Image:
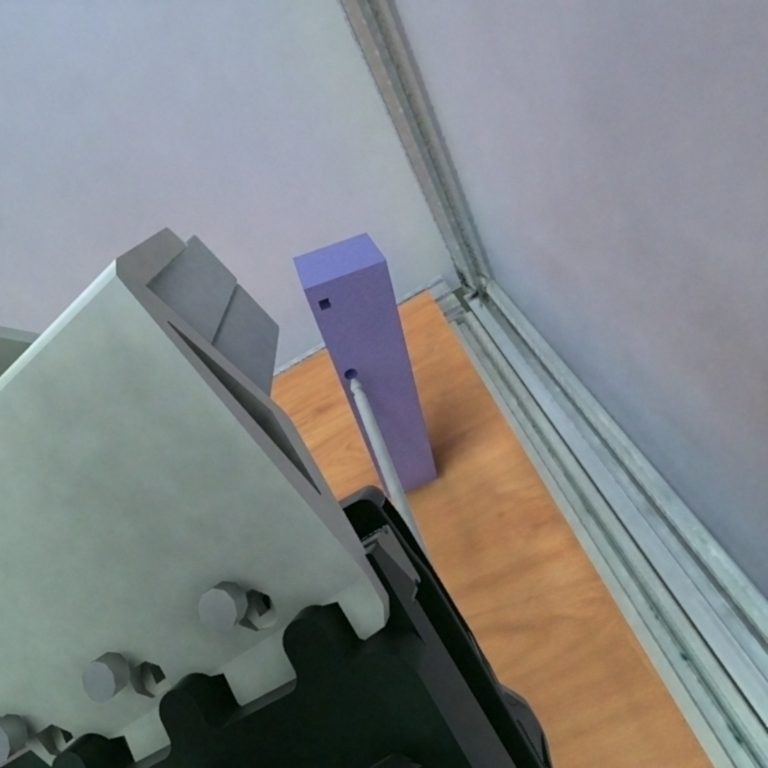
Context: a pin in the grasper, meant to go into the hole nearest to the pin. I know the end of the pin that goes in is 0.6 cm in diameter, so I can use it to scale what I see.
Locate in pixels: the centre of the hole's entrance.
[350, 374]

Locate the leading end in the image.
[353, 379]

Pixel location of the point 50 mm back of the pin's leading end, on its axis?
[383, 457]

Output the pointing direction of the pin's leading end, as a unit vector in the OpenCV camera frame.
[-0.32, -0.74, 0.59]

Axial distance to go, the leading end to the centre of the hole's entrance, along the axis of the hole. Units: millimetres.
4.9 mm

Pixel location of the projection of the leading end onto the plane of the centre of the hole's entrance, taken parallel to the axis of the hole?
[351, 374]

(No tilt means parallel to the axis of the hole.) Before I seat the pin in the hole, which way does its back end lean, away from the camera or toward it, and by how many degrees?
Away from the camera, by 11.0 degrees.
